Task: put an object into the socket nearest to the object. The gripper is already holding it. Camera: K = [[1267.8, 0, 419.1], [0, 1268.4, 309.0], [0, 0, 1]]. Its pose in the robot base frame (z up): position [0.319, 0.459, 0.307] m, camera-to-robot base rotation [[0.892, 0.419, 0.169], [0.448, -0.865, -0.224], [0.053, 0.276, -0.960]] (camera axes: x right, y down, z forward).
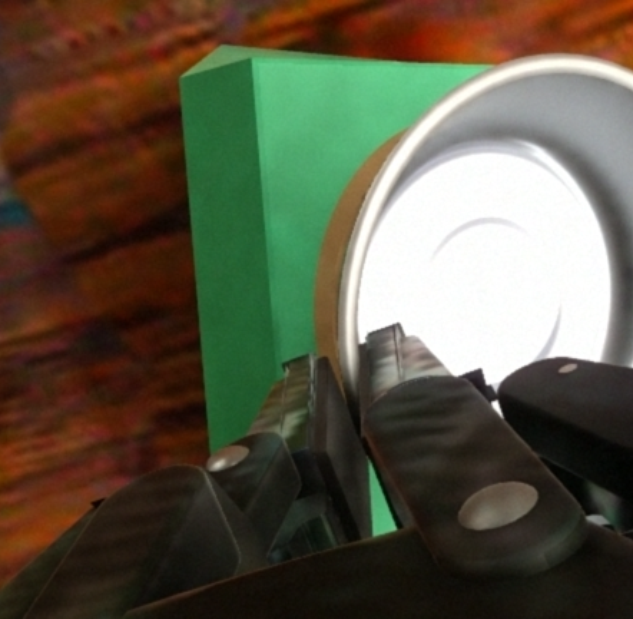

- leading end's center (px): (485, 298)
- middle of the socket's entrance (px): (472, 307)
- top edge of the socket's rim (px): (473, 135)
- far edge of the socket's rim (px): (591, 307)
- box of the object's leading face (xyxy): [337, 130, 615, 462]
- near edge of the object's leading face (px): (337, 295)
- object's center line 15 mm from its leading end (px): (540, 308)
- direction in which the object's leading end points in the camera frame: [-0.52, -0.10, 0.85]
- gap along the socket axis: 32.1 mm
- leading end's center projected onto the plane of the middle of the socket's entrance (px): (368, 298)
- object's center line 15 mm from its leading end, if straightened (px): (550, 298)
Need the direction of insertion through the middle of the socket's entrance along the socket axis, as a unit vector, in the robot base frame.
[-0.43, -0.45, -0.78]
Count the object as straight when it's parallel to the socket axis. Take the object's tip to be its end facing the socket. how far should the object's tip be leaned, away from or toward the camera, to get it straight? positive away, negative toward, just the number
-8°
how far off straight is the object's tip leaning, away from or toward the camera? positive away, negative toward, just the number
+8°
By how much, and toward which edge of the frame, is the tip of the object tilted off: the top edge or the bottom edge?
6° toward the top edge
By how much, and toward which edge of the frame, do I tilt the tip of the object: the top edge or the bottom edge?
6° toward the bottom edge
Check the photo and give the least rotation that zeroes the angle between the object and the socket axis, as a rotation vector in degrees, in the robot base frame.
[-8, 6, 1]
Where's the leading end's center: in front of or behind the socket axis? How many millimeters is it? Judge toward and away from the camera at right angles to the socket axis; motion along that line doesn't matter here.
in front, 25.4 mm
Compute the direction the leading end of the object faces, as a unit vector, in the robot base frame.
[-0.36, -0.33, -0.87]
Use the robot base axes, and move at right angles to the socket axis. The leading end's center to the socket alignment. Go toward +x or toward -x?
+x
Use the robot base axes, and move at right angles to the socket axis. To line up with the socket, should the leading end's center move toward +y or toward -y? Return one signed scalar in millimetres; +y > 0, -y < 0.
3.8
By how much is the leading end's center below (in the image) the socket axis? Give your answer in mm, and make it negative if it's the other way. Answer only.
-1.6
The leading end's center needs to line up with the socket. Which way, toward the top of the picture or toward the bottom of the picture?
down
